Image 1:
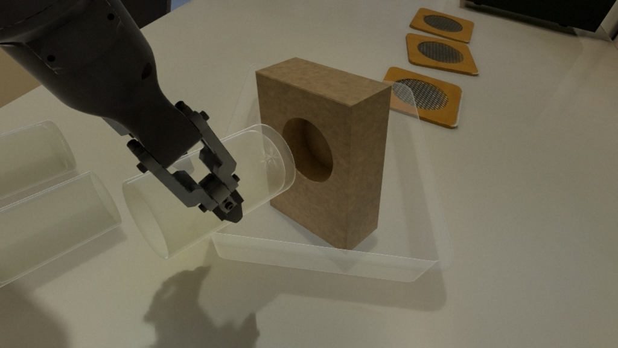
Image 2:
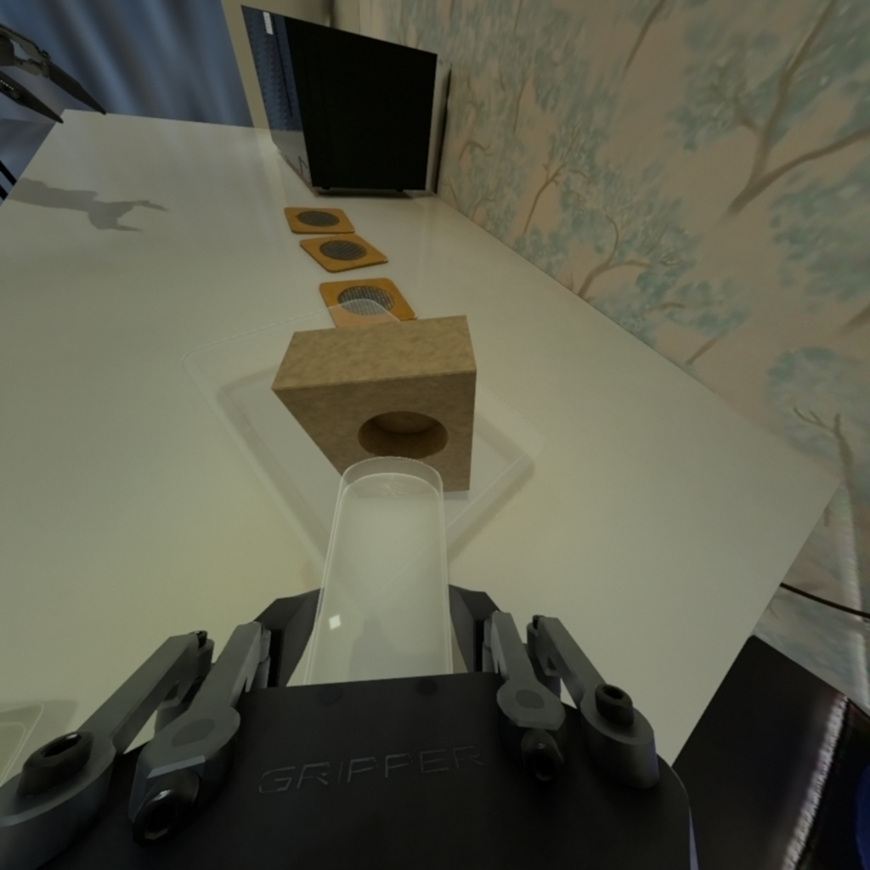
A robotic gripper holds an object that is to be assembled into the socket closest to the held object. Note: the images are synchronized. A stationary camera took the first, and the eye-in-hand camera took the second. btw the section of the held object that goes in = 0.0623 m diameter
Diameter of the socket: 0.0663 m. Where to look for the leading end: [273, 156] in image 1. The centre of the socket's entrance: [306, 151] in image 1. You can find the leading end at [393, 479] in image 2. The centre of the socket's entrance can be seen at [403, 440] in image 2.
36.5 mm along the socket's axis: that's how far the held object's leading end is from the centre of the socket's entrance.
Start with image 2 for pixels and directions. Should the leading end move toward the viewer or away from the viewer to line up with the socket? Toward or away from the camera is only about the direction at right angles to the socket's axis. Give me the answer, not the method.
Away
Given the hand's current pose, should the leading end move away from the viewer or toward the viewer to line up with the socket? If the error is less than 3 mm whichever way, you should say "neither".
Away
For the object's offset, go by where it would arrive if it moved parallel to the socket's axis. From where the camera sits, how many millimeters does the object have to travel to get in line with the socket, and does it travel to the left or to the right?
6 mm, to the right
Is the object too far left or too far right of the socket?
left
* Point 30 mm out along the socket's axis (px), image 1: [282, 164]
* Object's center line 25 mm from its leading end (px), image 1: [250, 167]
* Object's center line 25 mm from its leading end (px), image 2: [390, 518]
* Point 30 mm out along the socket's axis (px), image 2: [402, 476]
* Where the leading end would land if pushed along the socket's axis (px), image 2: [395, 432]
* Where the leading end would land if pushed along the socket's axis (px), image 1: [302, 140]
